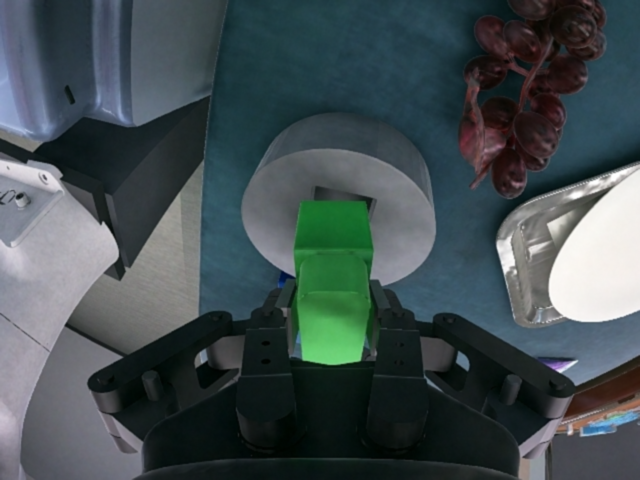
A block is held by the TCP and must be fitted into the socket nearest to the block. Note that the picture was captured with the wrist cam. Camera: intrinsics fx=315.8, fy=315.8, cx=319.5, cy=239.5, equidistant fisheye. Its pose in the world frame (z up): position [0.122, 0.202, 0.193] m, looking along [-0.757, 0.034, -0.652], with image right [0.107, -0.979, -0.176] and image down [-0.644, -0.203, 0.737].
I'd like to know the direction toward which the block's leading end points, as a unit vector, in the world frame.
[-0.17, 0.13, -0.98]
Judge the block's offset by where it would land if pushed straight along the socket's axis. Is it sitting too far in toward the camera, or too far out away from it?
Too far in toward the camera
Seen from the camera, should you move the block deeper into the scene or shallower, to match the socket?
Deeper
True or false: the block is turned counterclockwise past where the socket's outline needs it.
True
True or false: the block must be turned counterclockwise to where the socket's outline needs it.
False
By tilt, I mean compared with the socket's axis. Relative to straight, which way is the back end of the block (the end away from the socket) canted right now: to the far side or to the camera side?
Camera side
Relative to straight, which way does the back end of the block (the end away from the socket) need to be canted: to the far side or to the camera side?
Far side
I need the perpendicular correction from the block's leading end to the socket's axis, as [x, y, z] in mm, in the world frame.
[-1.6, -0.1, 0.0]
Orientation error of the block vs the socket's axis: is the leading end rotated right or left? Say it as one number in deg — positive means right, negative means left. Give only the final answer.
-7.6
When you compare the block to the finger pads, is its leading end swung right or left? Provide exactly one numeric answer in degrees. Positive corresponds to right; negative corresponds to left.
-0.4
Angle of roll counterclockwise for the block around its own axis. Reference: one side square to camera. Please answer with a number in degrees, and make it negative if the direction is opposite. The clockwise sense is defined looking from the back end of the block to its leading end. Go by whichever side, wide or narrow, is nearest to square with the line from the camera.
-1.1
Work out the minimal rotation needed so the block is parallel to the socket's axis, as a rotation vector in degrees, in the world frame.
[-7, -10, 0]
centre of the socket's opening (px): (335,234)
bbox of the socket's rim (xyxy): [302, 184, 378, 273]
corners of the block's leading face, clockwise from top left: (299,199), (366,200), (357,289), (305,288)
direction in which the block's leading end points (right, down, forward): [0.03, -0.64, 0.77]
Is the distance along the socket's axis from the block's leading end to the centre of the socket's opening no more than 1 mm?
no
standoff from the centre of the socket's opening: 12.7 mm
